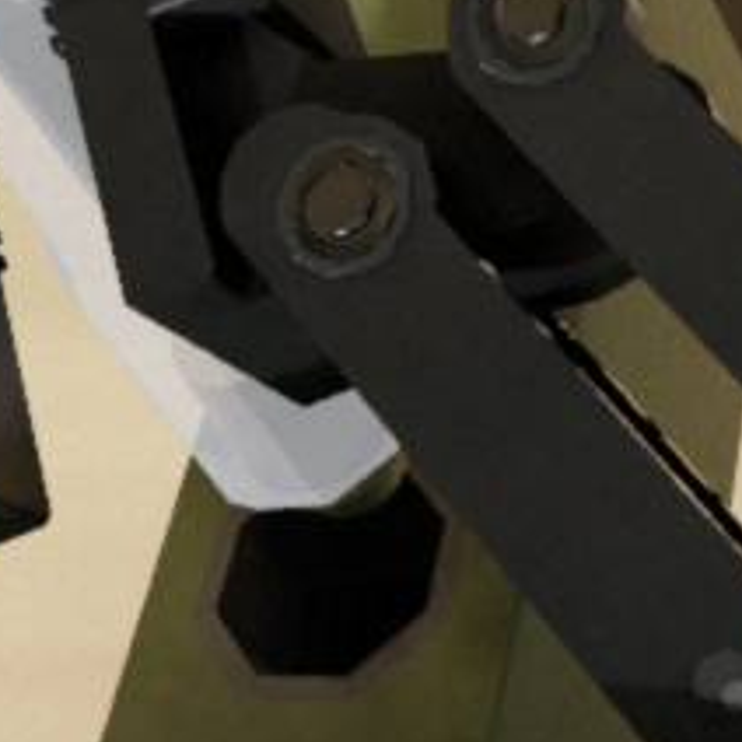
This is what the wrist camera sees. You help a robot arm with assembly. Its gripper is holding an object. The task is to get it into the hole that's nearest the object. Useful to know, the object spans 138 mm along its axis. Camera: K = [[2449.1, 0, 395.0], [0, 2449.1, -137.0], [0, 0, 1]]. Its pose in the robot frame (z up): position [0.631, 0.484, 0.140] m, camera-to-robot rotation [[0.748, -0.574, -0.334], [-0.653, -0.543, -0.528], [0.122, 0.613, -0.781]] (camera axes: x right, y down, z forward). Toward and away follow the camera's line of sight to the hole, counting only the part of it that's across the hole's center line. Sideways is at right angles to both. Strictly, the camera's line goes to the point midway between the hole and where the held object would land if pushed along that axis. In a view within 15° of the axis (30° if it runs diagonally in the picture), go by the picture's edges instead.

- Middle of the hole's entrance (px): (329, 566)
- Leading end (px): (363, 478)
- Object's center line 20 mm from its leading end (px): (192, 242)
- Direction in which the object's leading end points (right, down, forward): [0.44, 0.74, 0.51]
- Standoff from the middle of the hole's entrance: 7.6 mm
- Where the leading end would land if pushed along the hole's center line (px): (416, 548)

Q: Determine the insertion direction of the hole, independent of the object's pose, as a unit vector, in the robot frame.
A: [-0.30, -0.95, 0.00]

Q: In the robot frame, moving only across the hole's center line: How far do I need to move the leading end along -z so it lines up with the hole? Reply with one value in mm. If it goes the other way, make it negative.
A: 1.0

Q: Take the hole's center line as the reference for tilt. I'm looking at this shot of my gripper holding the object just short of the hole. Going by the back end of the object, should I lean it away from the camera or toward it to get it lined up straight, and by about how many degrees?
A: Toward the camera, 6°

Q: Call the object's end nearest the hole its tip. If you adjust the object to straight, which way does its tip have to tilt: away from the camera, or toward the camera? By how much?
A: Away from the camera, 6 degrees

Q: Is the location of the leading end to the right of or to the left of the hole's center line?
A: Right

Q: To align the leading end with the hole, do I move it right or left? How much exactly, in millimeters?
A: Left, 4.5 mm

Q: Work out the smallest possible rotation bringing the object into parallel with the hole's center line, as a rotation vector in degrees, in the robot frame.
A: [6, -2, -2]

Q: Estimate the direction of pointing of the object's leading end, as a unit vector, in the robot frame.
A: [-0.27, -0.96, 0.11]

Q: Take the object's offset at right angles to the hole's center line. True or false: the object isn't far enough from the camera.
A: True

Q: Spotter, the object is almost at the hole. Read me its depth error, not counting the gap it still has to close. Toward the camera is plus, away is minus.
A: +3.2 mm
